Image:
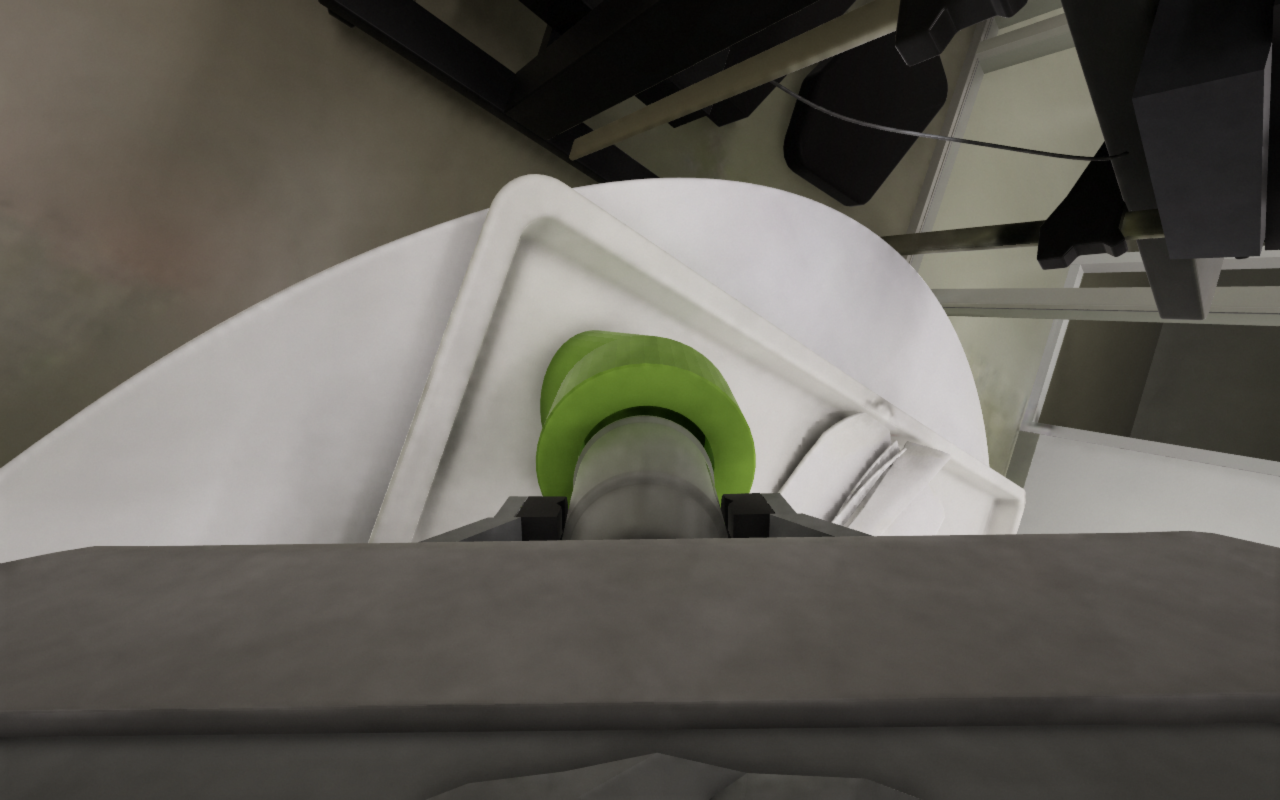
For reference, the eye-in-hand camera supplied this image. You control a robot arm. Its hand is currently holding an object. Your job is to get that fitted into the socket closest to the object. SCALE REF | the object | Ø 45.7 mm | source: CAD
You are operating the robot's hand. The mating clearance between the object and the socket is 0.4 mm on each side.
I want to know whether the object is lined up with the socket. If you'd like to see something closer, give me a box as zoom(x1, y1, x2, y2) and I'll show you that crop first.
zoom(420, 330, 770, 680)
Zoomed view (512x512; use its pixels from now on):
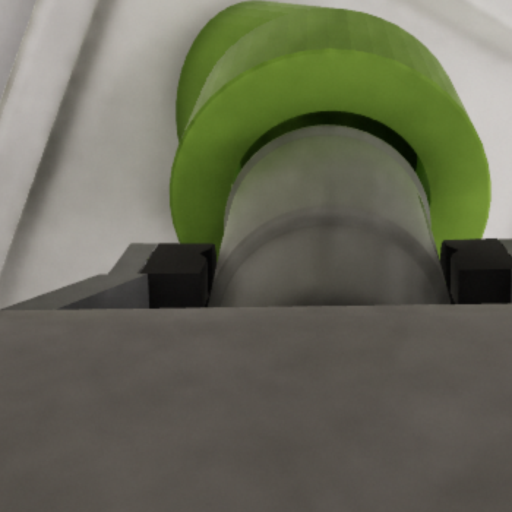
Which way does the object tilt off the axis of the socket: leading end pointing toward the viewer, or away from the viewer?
Away
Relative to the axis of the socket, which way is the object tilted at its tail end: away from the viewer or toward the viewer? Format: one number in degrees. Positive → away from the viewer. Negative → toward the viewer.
-12
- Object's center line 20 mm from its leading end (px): (328, 256)
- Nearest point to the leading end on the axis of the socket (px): (331, 218)
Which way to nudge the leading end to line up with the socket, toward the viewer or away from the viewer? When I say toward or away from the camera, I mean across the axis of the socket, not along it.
Toward
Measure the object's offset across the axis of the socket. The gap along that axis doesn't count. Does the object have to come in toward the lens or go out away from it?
in
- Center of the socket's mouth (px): (330, 204)
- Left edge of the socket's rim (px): (230, 207)
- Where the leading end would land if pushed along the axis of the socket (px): (326, 209)
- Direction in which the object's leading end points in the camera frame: [0.00, -0.16, 0.99]
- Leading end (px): (327, 224)
